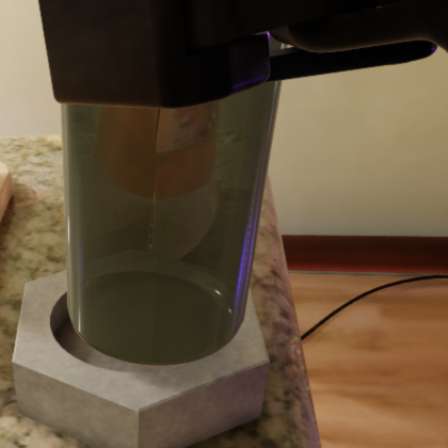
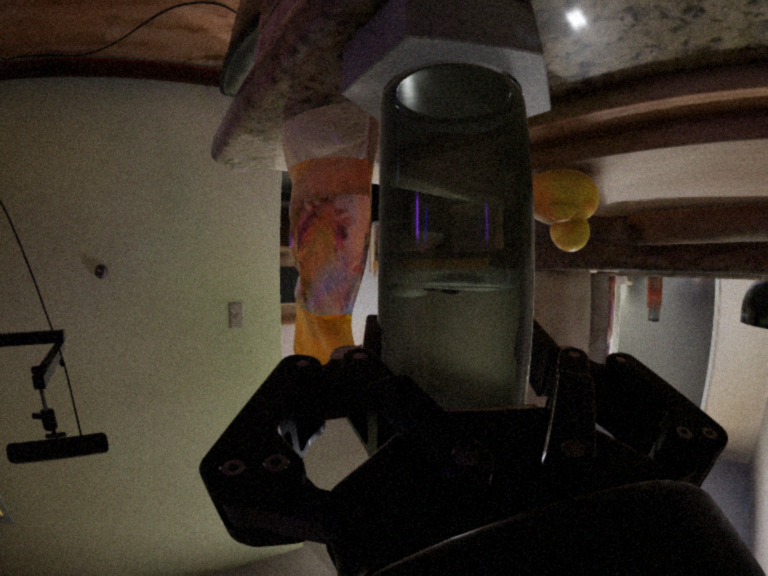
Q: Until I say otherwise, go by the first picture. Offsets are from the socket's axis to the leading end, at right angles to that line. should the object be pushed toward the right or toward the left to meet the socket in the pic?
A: toward the left

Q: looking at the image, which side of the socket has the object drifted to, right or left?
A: right

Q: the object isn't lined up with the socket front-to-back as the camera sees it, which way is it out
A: forward, toward the camera

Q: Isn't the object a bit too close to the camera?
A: Yes

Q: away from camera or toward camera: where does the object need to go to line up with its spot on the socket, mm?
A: away from camera, 6.7 mm
